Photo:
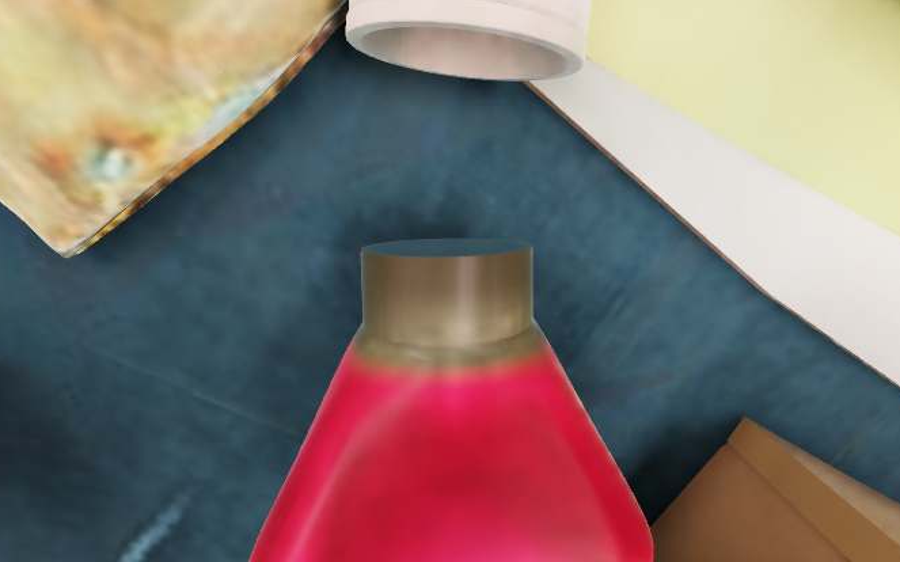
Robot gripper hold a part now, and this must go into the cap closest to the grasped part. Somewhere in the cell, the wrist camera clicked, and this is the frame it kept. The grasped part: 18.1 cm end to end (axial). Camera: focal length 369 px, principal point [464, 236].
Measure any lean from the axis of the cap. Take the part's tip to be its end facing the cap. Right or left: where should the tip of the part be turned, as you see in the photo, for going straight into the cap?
right
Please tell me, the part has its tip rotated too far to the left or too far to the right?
Too far to the left.
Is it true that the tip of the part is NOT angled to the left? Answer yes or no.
no
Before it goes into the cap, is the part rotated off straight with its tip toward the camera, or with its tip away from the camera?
It's rotated with its tip away from the camera.
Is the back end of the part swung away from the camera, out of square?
No
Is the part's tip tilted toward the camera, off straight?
No.
